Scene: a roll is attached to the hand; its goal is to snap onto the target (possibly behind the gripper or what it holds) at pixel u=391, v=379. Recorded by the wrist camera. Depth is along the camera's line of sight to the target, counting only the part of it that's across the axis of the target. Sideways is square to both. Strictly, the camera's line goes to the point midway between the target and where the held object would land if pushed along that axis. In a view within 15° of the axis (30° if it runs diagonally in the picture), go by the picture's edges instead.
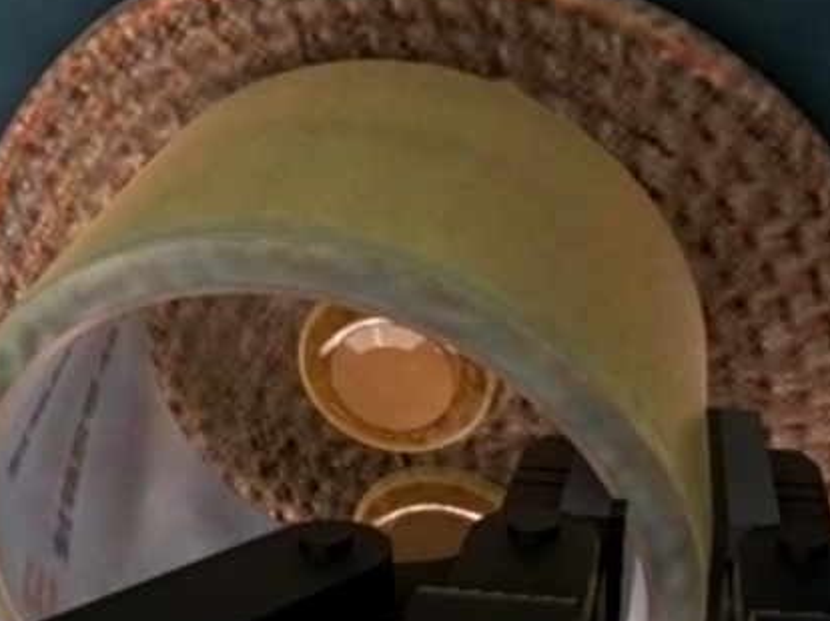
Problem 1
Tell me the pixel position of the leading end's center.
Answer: (394, 358)
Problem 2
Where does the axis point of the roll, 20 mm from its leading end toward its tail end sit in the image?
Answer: (363, 436)
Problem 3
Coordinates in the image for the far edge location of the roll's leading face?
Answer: (311, 568)
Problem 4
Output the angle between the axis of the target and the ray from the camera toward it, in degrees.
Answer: 35.1
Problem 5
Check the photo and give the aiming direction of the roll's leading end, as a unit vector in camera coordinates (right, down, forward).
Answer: [0.04, -0.53, 0.85]
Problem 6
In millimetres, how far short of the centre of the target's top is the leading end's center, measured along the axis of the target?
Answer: 2 mm
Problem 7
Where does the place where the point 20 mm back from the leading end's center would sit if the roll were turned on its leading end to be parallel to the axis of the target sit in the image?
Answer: (362, 437)
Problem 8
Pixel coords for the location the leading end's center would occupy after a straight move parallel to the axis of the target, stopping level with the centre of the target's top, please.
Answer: (397, 352)
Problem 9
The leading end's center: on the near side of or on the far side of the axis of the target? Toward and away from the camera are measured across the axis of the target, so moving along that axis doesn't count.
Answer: Near side
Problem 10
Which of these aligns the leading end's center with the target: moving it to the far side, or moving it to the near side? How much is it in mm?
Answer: 5 mm to the far side
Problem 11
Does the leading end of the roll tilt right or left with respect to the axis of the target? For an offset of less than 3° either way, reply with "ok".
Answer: ok
